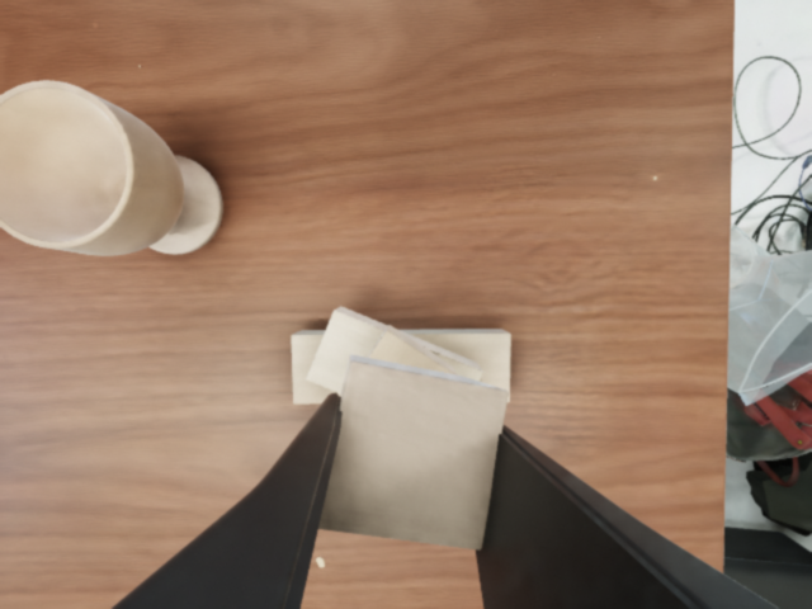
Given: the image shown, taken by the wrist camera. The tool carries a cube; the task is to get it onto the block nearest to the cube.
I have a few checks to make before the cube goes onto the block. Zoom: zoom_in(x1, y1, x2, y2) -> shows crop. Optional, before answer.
zoom_in(230, 310, 510, 590)
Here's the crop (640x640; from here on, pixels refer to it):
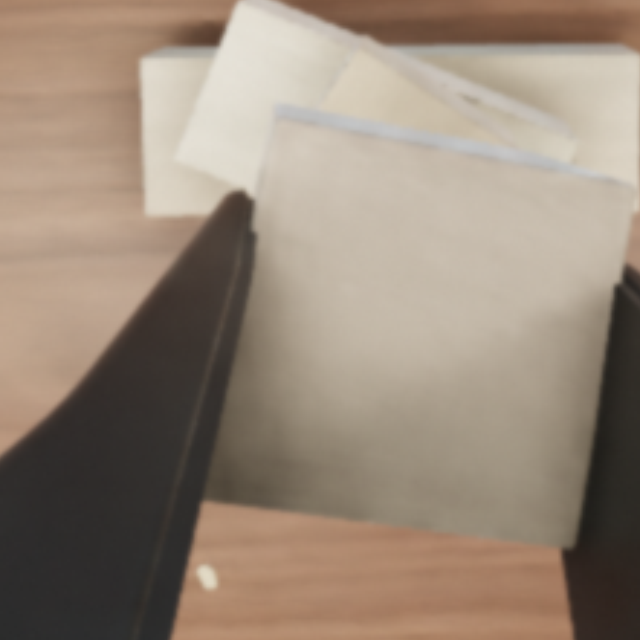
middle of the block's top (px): (386, 183)
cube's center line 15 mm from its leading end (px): (401, 293)
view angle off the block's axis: 17°
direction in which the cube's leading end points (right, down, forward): [-0.16, 0.08, 0.98]
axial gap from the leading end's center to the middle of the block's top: 28.5 mm
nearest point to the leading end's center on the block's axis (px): (380, 261)
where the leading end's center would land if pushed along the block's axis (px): (385, 179)

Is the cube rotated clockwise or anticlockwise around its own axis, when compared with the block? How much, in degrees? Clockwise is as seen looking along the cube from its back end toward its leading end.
anticlockwise, 21°

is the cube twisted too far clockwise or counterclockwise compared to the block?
counterclockwise

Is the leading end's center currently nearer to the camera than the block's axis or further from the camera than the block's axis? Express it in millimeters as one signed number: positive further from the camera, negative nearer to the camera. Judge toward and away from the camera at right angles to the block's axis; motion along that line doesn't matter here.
-0.6

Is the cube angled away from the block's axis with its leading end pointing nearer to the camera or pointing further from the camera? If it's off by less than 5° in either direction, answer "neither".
further

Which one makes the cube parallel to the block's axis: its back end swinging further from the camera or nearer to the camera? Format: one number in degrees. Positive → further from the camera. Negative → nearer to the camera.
9

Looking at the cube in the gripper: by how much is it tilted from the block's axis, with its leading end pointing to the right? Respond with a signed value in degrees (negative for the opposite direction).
-8

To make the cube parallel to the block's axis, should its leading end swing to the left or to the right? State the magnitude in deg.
right, 8°
